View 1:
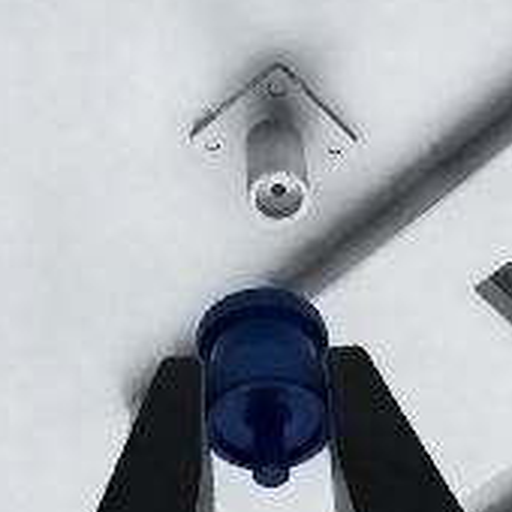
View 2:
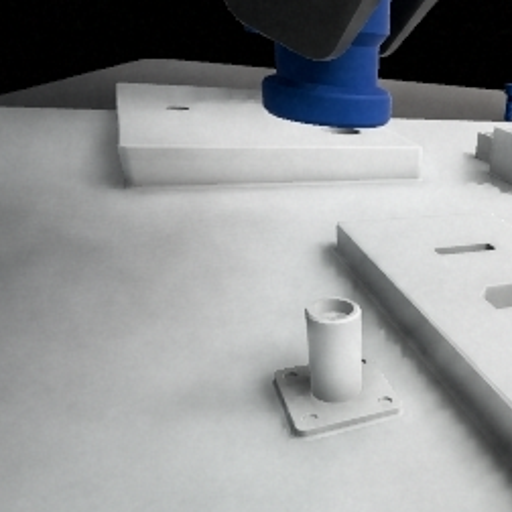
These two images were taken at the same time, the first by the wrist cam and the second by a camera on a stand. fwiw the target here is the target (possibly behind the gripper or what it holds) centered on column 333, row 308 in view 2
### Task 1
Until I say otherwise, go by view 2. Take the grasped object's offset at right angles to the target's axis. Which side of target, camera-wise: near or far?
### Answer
Near.
